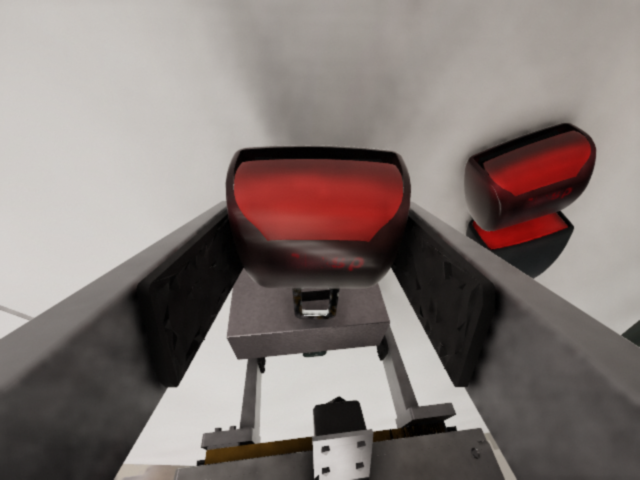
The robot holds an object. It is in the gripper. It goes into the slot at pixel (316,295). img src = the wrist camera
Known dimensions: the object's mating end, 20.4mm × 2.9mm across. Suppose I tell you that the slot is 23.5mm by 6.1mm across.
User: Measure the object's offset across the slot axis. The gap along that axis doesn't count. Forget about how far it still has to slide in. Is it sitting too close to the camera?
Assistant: Yes
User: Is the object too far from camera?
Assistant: No
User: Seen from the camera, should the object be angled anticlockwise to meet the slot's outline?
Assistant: Yes
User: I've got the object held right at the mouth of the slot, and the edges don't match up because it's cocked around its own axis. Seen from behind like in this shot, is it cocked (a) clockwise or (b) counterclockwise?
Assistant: a
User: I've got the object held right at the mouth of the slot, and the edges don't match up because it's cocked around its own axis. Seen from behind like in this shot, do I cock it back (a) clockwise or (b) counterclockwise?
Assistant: b
